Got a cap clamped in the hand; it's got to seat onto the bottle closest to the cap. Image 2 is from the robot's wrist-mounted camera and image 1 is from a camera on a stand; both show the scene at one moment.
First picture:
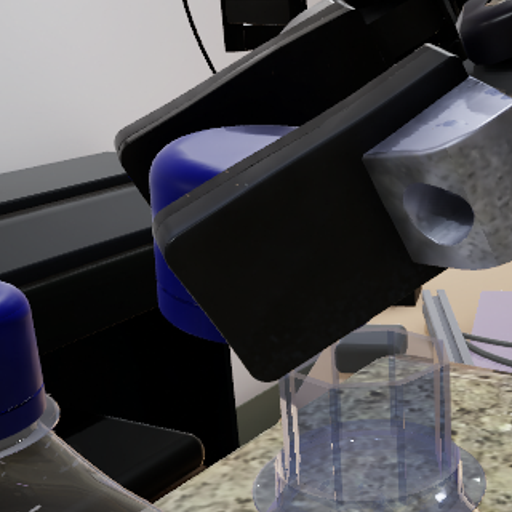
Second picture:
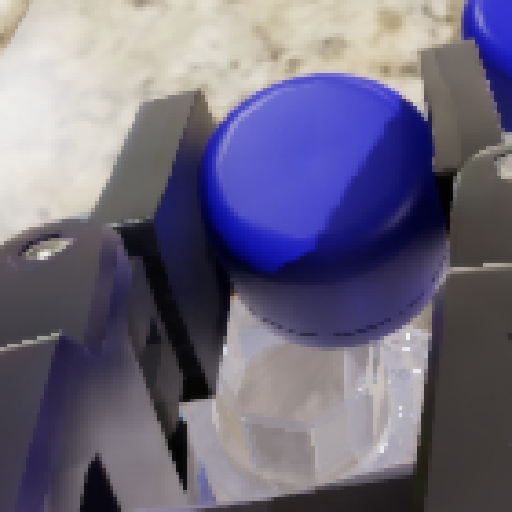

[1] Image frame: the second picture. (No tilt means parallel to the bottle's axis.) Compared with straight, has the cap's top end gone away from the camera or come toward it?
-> Toward
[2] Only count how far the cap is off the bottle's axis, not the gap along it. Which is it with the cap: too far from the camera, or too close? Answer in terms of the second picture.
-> Too far from the camera, 10.3 mm.
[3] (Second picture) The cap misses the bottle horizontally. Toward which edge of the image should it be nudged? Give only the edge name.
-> left
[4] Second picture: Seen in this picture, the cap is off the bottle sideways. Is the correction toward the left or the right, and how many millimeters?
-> Toward the left, 7.0 mm
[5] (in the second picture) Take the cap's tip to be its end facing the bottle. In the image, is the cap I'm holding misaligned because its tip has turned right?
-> Yes
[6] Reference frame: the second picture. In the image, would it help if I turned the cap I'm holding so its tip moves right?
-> No
